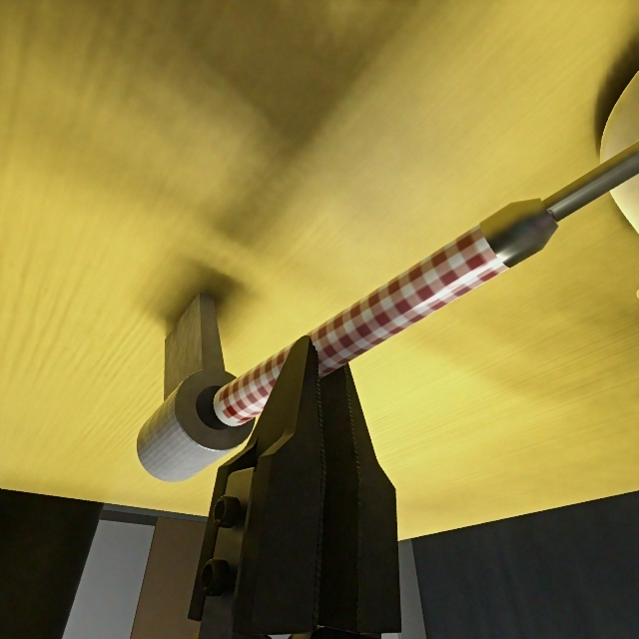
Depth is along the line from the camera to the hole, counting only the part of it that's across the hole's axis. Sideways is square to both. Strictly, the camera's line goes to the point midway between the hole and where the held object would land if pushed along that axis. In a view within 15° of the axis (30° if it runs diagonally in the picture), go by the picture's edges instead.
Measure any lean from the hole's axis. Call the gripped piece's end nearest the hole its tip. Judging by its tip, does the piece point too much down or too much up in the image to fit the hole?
up

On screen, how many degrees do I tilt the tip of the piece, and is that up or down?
5°, down

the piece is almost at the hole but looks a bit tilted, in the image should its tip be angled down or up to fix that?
its tip should be angled down.

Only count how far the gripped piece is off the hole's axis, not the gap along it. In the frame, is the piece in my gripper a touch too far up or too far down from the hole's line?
down

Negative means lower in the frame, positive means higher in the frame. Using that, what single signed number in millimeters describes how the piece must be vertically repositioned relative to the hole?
+2.6 mm

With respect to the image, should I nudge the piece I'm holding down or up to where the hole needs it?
up

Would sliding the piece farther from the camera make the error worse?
No
